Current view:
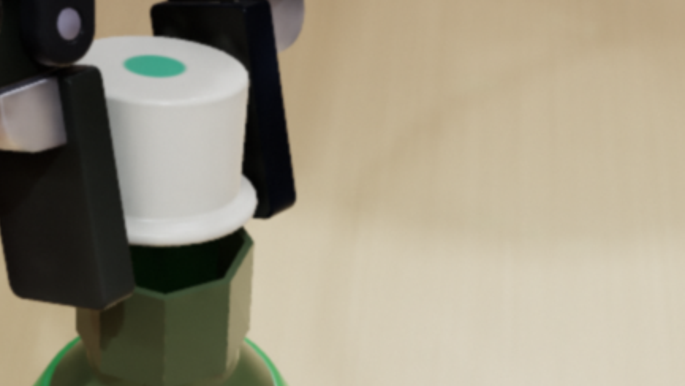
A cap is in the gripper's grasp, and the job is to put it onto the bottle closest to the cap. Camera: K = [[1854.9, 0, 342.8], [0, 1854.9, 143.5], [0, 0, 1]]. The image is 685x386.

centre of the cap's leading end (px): (146, 199)
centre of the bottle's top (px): (164, 241)
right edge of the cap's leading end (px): (256, 205)
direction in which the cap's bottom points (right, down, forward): [-0.10, 0.92, 0.38]
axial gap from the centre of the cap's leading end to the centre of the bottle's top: 6.7 mm
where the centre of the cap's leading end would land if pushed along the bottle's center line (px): (145, 231)
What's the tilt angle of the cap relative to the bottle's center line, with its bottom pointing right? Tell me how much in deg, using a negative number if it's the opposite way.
-3
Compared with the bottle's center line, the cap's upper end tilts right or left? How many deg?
3 deg right
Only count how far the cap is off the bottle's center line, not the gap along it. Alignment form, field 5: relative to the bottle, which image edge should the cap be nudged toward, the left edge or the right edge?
Right edge
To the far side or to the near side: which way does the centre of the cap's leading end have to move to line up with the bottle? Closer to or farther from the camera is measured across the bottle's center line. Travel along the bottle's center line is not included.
near side
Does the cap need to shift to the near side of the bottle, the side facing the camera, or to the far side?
near
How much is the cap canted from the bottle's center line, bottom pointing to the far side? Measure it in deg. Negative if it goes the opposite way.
-14
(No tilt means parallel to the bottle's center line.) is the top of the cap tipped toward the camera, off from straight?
no
